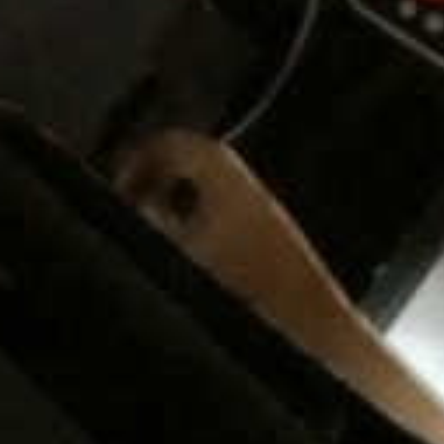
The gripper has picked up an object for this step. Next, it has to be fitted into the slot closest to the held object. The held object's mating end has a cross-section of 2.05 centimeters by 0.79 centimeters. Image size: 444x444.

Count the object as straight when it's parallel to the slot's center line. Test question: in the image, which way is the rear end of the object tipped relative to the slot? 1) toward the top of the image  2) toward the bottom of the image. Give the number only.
2
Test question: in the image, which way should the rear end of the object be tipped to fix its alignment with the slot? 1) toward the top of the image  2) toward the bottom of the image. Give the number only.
1
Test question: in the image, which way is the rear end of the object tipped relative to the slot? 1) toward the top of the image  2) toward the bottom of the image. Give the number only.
2
